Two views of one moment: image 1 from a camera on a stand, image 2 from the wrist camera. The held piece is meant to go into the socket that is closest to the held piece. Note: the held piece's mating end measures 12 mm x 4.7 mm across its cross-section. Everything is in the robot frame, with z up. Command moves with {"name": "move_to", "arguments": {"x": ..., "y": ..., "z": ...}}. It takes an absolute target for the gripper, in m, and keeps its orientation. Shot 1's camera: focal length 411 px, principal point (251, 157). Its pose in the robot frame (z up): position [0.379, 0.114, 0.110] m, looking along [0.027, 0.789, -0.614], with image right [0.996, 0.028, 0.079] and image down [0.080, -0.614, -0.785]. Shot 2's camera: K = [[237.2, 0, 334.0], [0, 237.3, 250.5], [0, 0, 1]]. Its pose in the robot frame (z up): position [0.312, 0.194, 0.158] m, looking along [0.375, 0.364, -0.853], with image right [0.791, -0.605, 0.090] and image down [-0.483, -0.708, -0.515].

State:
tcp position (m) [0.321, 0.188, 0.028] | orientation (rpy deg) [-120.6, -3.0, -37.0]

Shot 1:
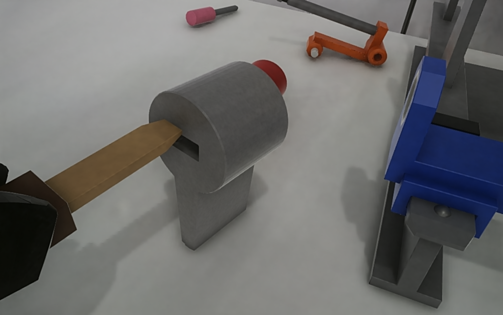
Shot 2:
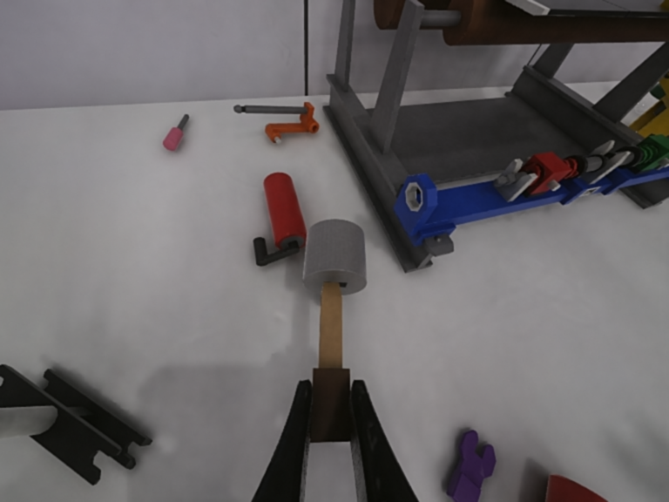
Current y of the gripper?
0.188
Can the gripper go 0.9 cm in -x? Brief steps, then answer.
Now at [0.321, 0.188, 0.028]
Move by [-0.009, 0.000, 0.000]
x: 0.321 - 0.009 = 0.312
y: 0.188 + 0.000 = 0.188
z: 0.028 + 0.000 = 0.028
Final answer: {"name": "move_to", "arguments": {"x": 0.312, "y": 0.188, "z": 0.028}}
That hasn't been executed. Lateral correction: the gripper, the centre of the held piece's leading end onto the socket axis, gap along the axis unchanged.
{"name": "move_to", "arguments": {"x": 0.323, "y": 0.186, "z": 0.020}}
